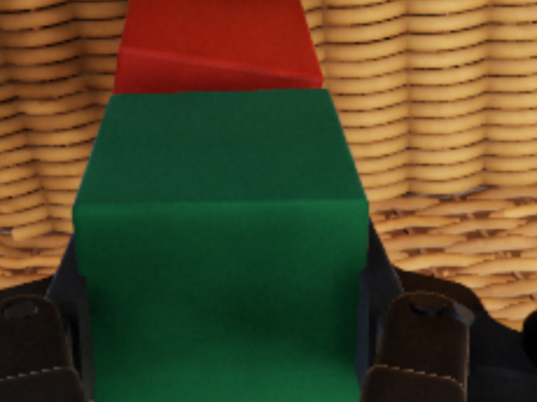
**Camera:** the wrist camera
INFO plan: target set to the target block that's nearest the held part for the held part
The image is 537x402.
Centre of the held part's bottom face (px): (222, 183)
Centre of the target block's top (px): (205, 149)
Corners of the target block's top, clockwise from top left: (118, 46), (326, 77), (282, 239), (96, 214)
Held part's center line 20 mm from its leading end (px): (222, 230)
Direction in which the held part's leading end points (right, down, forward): [0.03, -0.34, 0.94]
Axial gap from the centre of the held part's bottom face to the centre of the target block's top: 11.0 mm
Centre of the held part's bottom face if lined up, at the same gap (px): (206, 175)
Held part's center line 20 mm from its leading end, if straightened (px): (224, 240)

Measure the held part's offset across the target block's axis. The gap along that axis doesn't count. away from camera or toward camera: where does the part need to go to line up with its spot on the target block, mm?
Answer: toward camera, 2.4 mm

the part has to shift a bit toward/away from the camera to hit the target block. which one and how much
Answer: toward, 2.4 mm

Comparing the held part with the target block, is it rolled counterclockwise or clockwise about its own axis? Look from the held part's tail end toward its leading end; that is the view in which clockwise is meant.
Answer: Counterclockwise

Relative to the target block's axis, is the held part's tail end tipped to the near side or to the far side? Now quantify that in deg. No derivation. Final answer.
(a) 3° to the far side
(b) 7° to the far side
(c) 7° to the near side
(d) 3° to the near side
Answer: c

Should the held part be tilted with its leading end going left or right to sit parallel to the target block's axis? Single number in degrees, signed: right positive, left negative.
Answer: -1
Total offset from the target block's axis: 4.4 mm
